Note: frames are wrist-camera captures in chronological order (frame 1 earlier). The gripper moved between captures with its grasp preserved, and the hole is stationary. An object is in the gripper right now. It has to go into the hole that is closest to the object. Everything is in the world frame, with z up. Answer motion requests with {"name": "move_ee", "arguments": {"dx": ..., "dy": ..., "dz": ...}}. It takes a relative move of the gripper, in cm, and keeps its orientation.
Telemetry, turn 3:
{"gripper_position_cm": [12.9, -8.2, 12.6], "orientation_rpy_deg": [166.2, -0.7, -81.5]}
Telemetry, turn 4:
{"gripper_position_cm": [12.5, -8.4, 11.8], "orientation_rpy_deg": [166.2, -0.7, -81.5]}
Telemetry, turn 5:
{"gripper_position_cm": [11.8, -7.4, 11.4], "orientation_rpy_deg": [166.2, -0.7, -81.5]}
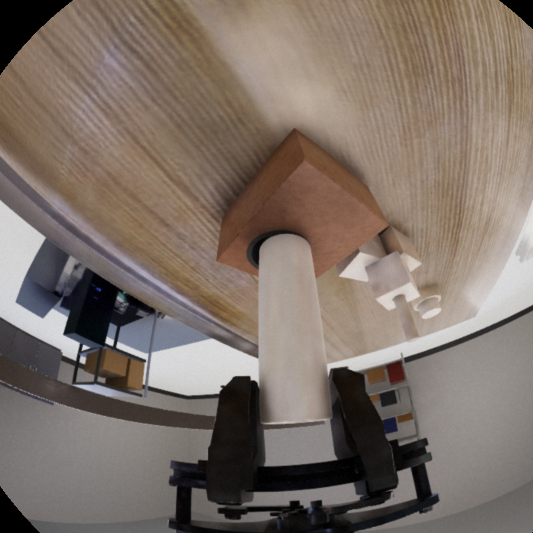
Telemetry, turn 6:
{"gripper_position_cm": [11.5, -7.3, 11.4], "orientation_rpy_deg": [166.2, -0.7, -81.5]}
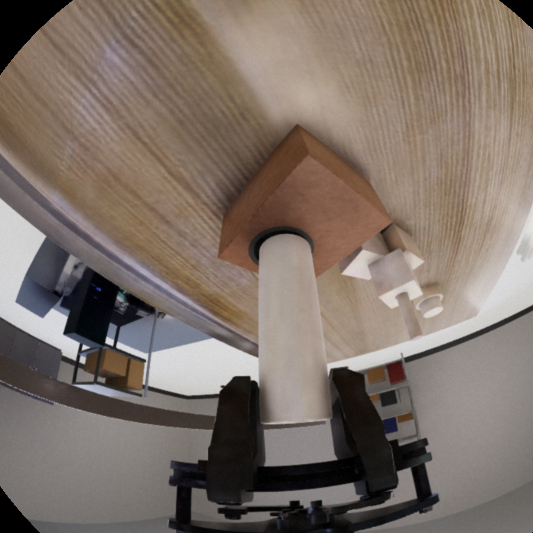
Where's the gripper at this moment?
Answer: [11.5, -7.3, 11.4]

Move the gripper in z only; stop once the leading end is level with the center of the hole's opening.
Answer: {"name": "move_ee", "arguments": {"dx": 0.0, "dy": 0.0, "dz": -0.2}}

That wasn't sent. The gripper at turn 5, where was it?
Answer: [11.8, -7.4, 11.4]
